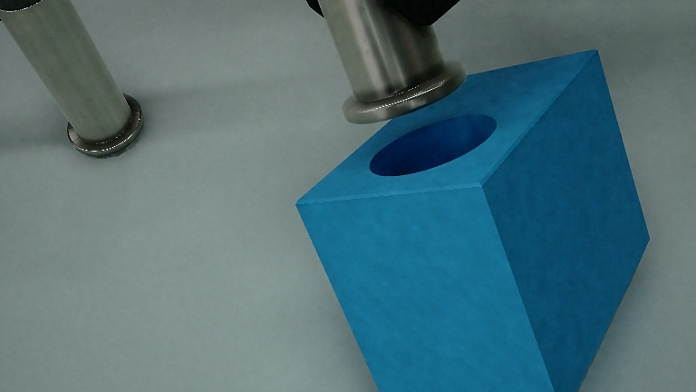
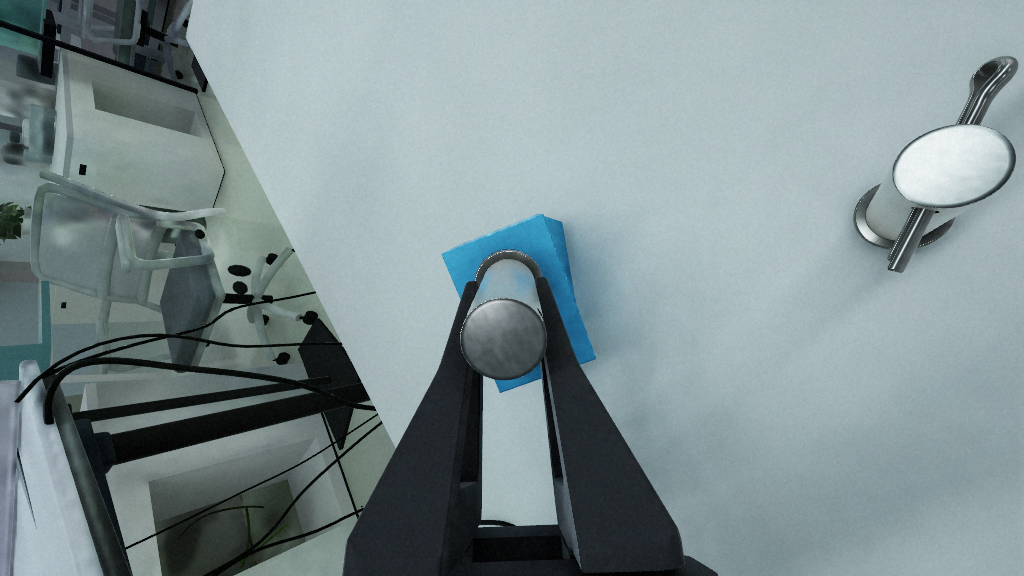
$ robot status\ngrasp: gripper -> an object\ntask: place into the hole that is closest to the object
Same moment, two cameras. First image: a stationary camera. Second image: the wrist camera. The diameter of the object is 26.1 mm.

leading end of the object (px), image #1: [405, 98]
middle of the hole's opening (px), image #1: [431, 144]
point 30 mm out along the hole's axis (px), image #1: [381, 7]
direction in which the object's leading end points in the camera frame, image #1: [0.35, 0.88, 0.32]
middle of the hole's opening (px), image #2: [508, 282]
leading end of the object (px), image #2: [508, 283]
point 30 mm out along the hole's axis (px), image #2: [506, 298]
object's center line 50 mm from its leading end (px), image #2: [505, 321]
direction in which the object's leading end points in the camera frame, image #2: [0.01, -0.21, 0.98]
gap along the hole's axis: 11.3 mm
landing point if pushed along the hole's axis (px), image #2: [509, 278]
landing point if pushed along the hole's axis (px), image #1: [424, 148]

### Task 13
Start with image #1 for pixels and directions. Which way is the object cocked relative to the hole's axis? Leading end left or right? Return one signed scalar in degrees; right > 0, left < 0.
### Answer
-1.0

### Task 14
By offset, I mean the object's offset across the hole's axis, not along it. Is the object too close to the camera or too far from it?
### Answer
Too close

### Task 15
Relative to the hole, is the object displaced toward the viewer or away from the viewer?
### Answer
Toward the viewer

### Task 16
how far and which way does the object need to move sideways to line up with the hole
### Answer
1.7 mm right

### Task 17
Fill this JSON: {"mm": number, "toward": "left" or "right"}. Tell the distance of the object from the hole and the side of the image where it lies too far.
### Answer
{"mm": 1.7, "toward": "left"}

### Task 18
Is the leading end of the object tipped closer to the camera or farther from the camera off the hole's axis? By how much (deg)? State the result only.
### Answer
closer, 1.0°

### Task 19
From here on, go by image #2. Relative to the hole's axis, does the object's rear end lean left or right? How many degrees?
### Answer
right, 0.3°

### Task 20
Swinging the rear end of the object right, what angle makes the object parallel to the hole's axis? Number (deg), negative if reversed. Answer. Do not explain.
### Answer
-0.3
